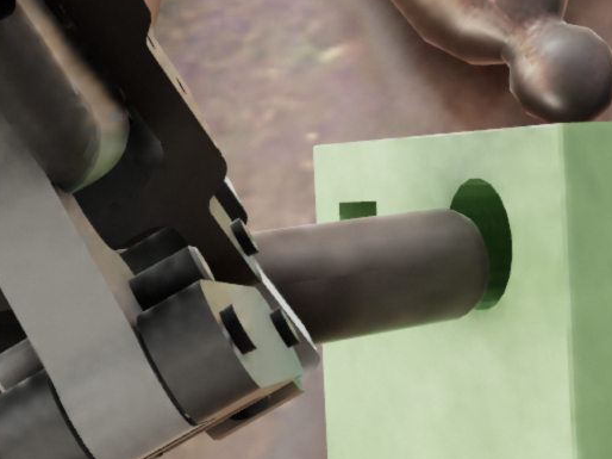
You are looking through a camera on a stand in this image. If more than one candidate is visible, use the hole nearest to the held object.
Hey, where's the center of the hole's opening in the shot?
(478, 244)
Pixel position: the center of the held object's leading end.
(463, 260)
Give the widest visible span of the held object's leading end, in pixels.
102
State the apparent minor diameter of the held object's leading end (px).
53
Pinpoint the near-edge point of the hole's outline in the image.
(512, 241)
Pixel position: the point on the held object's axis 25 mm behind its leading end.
(325, 282)
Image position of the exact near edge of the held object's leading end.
(491, 259)
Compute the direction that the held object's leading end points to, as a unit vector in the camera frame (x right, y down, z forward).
[0.86, -0.12, 0.50]
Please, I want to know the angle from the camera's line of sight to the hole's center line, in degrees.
60
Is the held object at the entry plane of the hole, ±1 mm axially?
yes
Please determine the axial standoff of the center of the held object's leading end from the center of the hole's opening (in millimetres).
0.9
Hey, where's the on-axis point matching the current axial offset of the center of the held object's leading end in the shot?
(473, 244)
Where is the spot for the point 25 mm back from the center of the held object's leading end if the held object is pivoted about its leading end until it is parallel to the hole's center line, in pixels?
(321, 270)
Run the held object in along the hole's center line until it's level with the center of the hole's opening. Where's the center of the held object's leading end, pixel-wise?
(468, 260)
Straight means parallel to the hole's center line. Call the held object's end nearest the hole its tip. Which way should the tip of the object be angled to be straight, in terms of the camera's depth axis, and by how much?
Toward the camera, 2°
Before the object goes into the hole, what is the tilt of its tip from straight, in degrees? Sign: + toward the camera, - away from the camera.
-2°
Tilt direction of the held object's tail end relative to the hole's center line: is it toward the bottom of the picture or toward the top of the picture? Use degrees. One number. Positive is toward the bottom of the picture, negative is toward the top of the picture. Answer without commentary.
4
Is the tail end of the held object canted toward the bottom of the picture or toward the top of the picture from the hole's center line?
down
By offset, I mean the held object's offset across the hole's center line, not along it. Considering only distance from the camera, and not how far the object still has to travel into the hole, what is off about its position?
It is too far from the camera
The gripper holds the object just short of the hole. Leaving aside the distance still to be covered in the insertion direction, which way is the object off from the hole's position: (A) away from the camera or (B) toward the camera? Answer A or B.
A
